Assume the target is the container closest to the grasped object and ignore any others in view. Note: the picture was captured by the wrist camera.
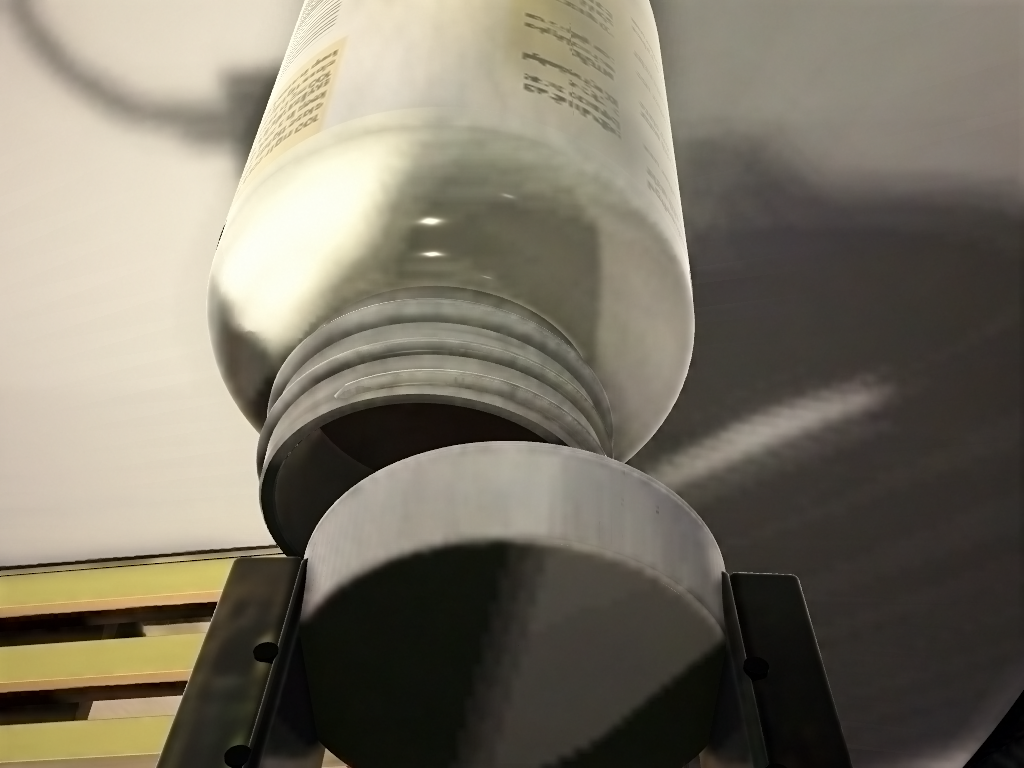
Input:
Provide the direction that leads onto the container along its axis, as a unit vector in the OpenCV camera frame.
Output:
[0.03, -0.69, 0.72]
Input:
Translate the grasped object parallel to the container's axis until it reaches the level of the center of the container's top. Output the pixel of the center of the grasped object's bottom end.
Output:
(516,518)
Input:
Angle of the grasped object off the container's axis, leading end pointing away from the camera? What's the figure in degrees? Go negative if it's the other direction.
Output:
+4
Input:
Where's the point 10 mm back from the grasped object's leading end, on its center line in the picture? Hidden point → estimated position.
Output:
(510,681)
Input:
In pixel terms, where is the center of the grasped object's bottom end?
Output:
(513,594)
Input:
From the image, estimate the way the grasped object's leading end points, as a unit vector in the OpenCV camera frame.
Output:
[0.03, -0.64, 0.77]
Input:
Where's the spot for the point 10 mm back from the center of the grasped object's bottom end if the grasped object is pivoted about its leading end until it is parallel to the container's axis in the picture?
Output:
(510,685)
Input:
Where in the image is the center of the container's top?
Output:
(431,515)
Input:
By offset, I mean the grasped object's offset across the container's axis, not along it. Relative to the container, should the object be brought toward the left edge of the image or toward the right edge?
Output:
It should be brought toward the left edge.
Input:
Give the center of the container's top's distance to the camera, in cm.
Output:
12.4 cm
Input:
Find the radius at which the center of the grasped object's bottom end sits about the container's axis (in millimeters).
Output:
9 mm
